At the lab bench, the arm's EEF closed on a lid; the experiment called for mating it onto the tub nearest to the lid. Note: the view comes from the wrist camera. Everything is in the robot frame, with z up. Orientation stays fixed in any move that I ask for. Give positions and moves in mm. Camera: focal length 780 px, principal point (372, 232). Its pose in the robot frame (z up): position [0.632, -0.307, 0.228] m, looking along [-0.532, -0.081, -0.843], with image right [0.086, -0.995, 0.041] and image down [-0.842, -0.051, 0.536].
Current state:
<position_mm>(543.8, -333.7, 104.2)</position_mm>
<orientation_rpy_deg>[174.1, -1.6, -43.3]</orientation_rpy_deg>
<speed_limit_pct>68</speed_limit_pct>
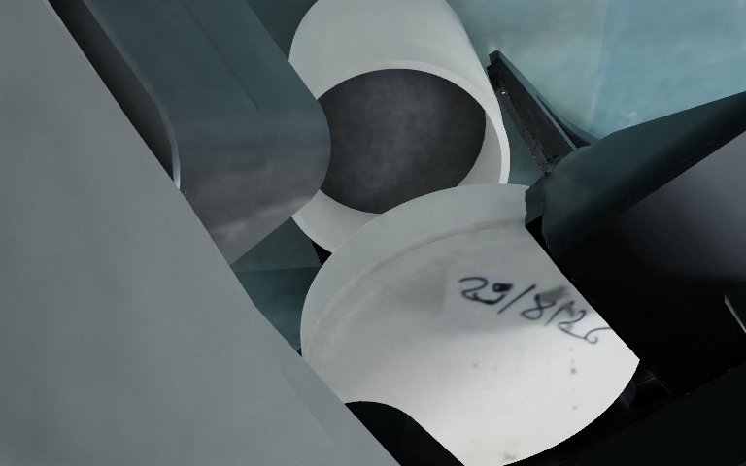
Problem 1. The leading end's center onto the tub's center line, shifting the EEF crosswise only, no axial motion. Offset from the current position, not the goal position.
(9.1, 11.6, 0.0)
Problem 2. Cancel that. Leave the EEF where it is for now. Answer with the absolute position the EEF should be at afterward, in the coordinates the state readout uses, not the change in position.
(543.8, -333.7, 104.2)
